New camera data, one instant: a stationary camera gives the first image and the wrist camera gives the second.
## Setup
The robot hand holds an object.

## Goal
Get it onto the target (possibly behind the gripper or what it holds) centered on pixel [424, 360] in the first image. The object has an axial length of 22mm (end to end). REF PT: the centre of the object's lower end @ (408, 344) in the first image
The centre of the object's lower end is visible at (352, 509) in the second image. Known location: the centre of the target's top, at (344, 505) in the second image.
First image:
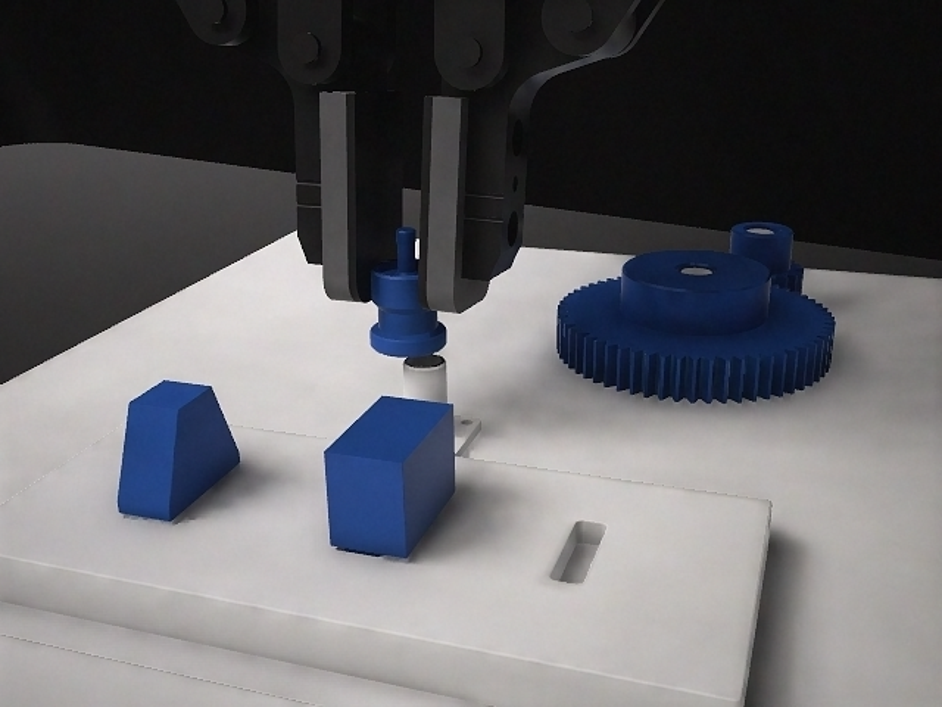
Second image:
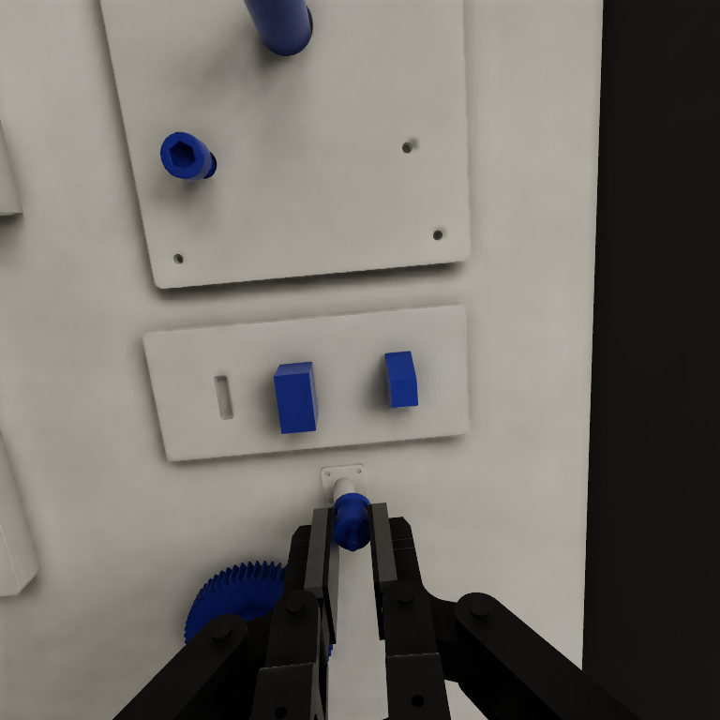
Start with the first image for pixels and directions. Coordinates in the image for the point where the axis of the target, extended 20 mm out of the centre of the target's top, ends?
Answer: (421, 259)
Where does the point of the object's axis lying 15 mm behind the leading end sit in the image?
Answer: (406, 268)
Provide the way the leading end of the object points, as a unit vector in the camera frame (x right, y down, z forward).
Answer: [0.00, 0.94, 0.35]
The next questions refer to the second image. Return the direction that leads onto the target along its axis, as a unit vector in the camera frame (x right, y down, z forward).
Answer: [-0.02, -0.25, 0.97]
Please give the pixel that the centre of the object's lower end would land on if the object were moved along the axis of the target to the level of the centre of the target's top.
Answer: (352, 505)
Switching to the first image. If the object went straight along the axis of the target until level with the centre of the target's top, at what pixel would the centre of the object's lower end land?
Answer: (409, 358)
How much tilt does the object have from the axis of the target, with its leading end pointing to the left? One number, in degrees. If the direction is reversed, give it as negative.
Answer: 1
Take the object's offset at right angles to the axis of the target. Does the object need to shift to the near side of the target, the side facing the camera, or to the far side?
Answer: near
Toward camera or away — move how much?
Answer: 1 mm toward the camera.
